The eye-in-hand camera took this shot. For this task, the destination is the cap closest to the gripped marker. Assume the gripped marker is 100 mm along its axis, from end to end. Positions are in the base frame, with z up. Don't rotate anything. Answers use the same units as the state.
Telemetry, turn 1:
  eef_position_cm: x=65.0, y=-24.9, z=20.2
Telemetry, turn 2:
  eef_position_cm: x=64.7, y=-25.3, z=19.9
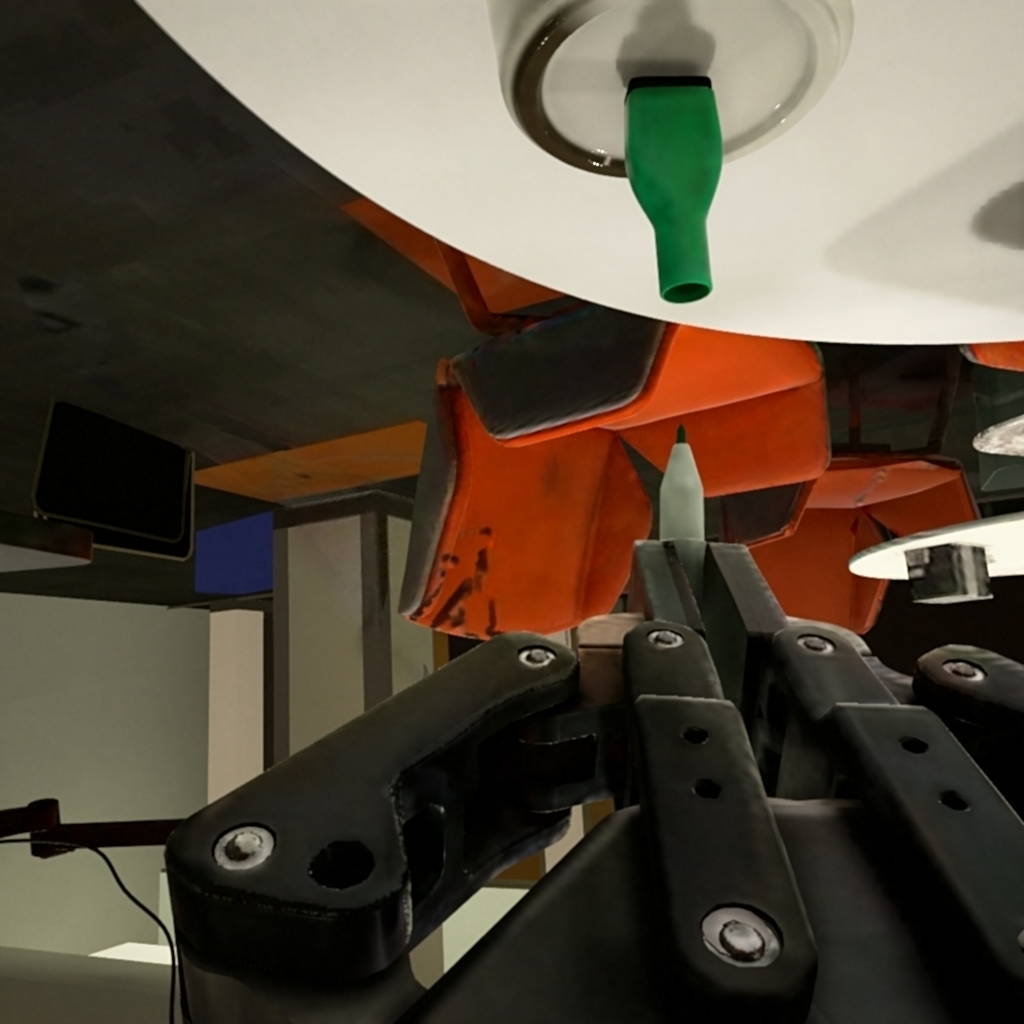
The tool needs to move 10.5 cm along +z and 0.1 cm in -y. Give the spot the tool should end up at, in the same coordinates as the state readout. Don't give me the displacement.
x=64.7, y=-25.4, z=30.4
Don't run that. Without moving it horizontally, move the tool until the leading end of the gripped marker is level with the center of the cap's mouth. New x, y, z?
x=64.7, y=-25.3, z=17.2
